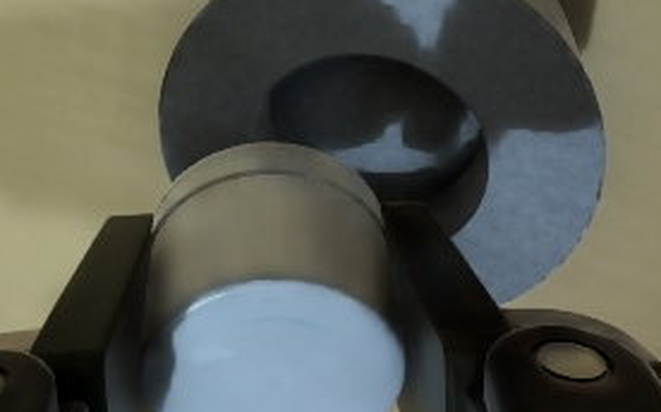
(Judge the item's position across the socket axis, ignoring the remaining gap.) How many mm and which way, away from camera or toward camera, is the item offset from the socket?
8.3 mm away from the camera.
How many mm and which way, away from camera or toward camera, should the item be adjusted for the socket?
8.3 mm toward the camera.
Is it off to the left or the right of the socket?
left
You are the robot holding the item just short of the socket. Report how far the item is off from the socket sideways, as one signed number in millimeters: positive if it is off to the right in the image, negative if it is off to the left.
-9.6 mm
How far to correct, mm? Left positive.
-9.6 mm
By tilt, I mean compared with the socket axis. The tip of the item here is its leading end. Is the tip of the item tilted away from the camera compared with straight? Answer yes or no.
yes
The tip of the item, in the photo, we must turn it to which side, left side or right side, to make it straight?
right
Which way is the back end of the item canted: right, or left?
It's canted right.
